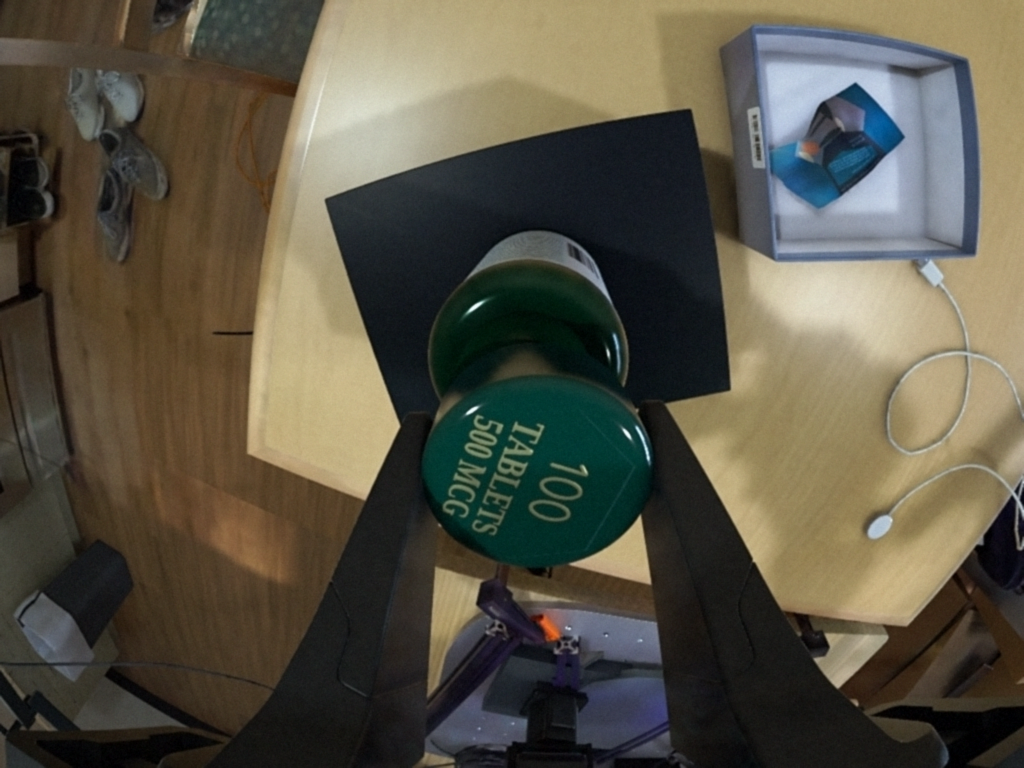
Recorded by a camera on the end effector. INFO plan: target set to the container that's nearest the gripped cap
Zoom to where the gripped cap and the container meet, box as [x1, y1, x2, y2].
[350, 290, 680, 620]
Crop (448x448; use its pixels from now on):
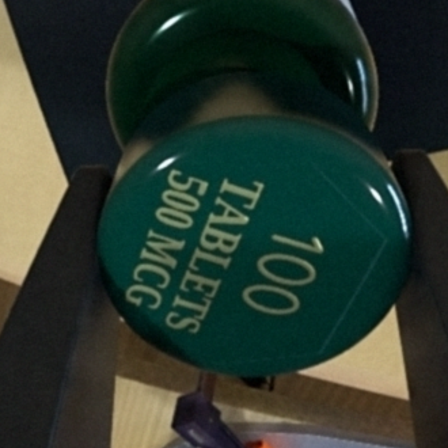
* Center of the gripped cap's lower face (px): (252, 198)
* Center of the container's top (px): (229, 165)
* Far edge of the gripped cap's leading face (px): (238, 303)
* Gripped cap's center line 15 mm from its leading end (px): (255, 258)
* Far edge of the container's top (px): (219, 250)
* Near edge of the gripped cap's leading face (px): (269, 69)
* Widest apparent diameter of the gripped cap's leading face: 270 px
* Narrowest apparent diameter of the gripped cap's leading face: 233 px
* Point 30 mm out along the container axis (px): (209, 289)
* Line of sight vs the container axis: 28°
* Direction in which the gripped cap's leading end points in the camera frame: [0.02, -0.41, 0.91]
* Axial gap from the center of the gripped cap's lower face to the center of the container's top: 4 mm
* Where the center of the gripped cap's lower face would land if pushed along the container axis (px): (254, 184)

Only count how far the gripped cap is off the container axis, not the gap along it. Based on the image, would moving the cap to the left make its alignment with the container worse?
No

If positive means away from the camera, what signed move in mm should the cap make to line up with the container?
-3 mm

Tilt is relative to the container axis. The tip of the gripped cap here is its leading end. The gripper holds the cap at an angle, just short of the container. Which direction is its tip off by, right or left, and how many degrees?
Left, 4 degrees

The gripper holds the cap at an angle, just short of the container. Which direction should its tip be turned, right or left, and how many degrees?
Right, 4 degrees
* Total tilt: 4°
